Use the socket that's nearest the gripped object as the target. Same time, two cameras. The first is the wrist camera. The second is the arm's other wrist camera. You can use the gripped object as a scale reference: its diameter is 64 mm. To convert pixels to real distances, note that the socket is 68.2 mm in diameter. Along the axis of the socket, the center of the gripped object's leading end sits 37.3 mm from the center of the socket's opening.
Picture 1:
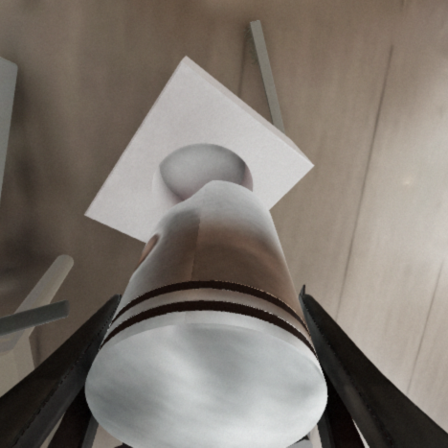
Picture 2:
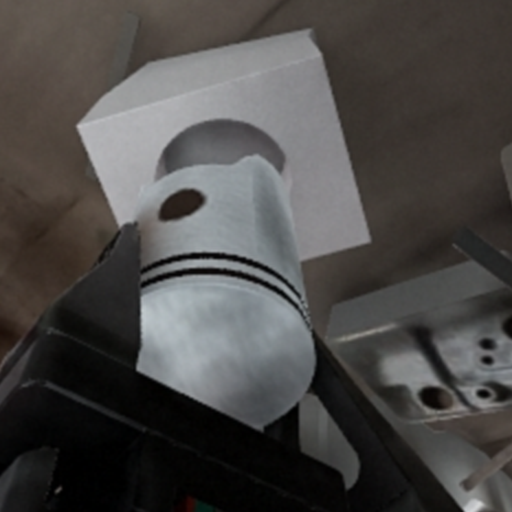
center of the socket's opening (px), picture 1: (203, 190)
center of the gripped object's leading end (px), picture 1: (215, 233)
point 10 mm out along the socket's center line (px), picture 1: (203, 198)
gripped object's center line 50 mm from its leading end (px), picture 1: (210, 318)
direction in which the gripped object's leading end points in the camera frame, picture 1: [0.01, -0.38, 0.92]
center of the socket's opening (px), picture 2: (223, 183)
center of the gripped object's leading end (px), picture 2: (214, 208)
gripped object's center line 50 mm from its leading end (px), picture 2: (209, 301)
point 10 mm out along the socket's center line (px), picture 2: (222, 193)
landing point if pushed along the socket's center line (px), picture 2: (217, 170)
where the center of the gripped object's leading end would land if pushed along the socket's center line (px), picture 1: (212, 195)
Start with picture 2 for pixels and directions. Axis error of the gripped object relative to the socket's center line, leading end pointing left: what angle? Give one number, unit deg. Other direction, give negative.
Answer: 0.9
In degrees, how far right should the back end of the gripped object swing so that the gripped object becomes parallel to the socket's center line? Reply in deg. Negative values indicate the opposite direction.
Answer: -0.9
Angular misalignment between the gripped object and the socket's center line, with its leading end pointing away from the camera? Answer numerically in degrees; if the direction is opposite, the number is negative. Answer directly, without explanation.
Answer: -7.5
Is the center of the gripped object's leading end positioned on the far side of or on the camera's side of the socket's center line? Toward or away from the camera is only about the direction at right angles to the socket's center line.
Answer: camera's side
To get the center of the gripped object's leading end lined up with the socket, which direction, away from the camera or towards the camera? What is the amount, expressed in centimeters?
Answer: away, 0.7 cm
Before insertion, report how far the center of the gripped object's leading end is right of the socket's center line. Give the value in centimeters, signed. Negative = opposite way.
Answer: -0.3
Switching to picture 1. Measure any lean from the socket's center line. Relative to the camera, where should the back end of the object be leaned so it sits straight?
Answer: Away from the camera
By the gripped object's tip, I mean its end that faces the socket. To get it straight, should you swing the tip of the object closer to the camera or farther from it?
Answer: closer
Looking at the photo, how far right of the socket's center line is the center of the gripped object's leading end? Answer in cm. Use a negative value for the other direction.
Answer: 0.6
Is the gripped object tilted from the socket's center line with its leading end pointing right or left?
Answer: right
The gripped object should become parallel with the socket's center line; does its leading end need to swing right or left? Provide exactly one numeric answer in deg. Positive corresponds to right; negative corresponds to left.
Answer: -4.6
